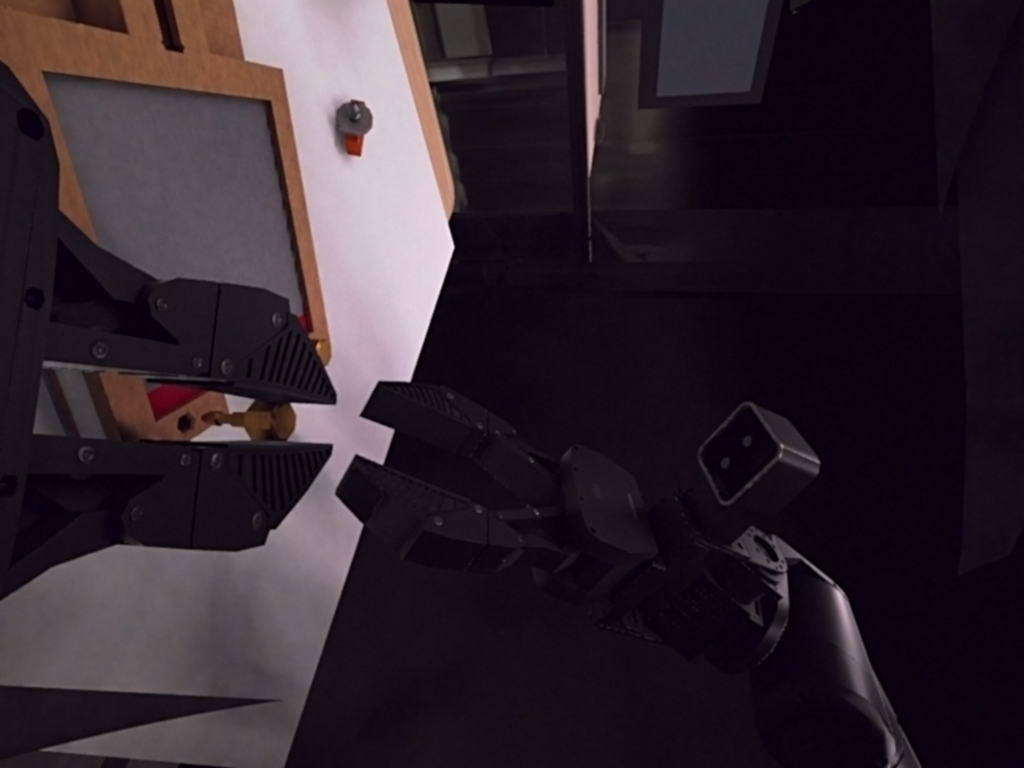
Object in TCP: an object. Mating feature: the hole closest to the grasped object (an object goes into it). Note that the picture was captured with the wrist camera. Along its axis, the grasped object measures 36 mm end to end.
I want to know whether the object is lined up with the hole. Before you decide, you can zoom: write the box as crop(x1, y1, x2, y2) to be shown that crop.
crop(140, 310, 320, 490)
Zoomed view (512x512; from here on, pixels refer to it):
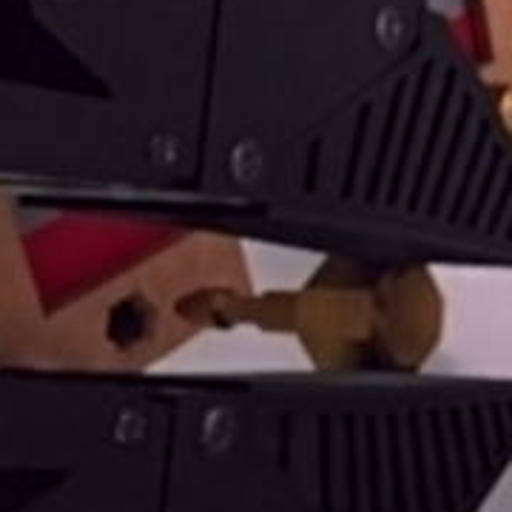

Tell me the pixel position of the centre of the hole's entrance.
(132, 324)

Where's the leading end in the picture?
(178, 307)

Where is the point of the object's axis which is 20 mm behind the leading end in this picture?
(306, 313)

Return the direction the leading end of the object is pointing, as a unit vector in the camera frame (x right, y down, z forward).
[-0.98, -0.03, 0.21]

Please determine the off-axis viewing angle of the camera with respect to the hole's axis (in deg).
48

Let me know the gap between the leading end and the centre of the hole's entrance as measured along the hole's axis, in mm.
13.5

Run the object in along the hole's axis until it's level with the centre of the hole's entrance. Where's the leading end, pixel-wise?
(94, 301)

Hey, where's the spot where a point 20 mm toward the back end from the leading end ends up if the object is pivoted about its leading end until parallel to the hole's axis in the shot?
(307, 315)

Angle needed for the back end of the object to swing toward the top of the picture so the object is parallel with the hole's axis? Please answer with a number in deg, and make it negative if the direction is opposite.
-1

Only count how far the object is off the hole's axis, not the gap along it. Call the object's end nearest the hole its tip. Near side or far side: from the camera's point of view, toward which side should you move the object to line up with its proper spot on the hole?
Far side
